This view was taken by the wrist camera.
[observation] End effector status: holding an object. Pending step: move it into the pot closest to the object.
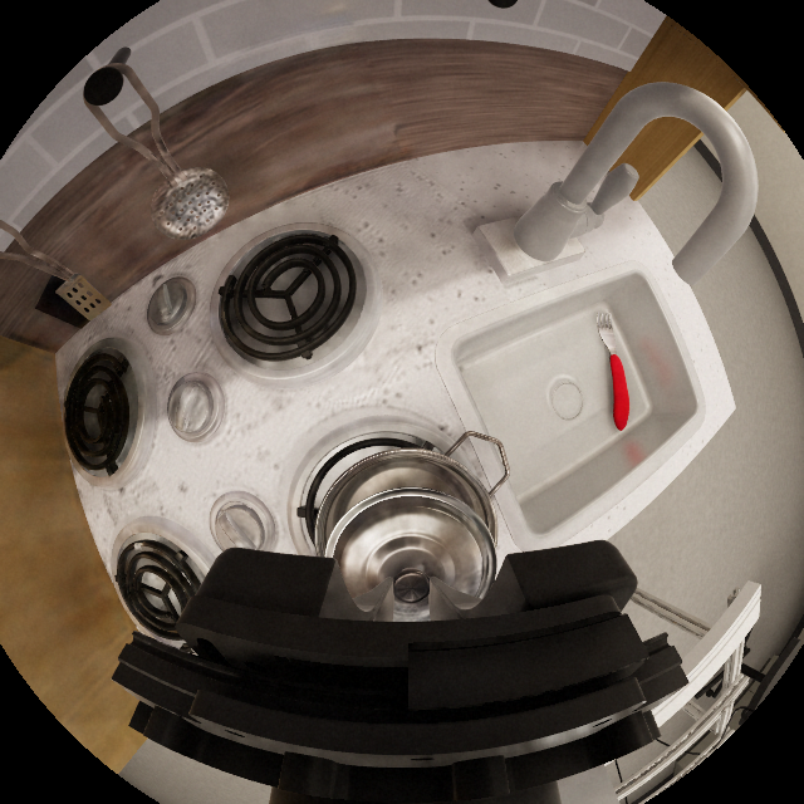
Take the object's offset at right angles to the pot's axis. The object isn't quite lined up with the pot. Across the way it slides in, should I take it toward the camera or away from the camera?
toward

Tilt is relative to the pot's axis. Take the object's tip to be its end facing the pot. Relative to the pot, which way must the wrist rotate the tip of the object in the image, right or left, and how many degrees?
Left, 4 degrees
